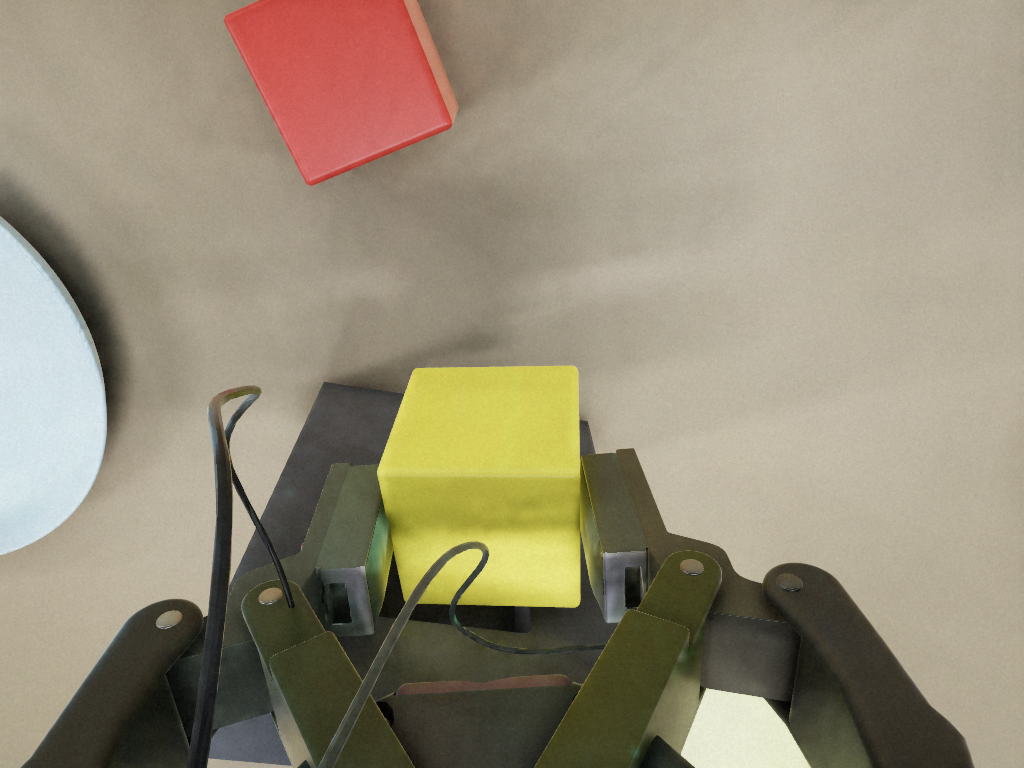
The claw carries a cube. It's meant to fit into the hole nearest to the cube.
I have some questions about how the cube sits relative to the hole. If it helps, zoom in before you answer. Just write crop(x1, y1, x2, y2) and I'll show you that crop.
crop(260, 198, 830, 768)
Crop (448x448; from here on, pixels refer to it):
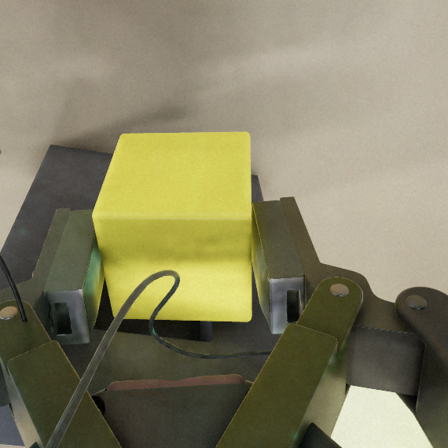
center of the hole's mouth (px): (143, 282)
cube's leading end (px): (187, 271)
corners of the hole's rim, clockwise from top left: (85, 233), (206, 249), (213, 342), (61, 325)
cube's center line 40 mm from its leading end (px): (179, 190)
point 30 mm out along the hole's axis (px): (154, 220)
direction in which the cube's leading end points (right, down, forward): [0.06, 0.83, 0.55]
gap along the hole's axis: 0.80 cm
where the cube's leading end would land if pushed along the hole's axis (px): (183, 287)

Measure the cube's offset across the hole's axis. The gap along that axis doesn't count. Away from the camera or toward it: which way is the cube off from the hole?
away

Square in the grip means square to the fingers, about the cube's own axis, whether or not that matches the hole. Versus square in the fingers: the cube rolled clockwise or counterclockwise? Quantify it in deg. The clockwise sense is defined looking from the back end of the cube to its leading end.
clockwise, 6°

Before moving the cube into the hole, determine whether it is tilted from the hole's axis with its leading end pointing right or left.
right

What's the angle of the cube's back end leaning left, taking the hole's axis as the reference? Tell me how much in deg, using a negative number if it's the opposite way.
+13

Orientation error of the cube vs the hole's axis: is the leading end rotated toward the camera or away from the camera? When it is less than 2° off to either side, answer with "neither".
away

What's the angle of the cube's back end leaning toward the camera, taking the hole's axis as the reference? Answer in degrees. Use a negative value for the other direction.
+8

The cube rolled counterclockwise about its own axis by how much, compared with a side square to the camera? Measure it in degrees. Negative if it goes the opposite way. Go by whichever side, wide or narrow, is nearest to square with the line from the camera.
-9

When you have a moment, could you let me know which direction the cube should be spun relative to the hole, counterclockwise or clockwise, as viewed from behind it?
Counterclockwise

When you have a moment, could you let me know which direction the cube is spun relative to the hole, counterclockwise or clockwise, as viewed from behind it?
Clockwise
